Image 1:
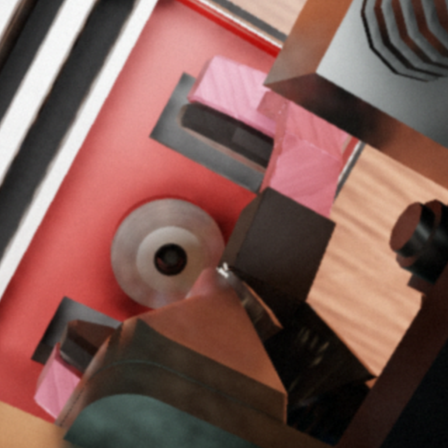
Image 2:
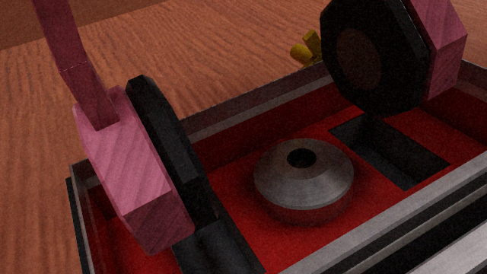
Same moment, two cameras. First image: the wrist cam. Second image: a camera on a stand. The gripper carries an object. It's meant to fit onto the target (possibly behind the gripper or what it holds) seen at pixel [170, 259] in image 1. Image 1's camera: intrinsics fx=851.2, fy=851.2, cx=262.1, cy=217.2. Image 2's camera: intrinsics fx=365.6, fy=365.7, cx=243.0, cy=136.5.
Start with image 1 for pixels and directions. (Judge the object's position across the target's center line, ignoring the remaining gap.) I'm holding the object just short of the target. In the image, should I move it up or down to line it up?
down

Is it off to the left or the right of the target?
right

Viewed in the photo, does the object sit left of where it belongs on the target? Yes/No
No

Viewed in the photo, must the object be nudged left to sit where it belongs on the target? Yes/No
Yes

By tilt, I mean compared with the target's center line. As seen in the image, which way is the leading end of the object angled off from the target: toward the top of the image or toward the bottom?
bottom
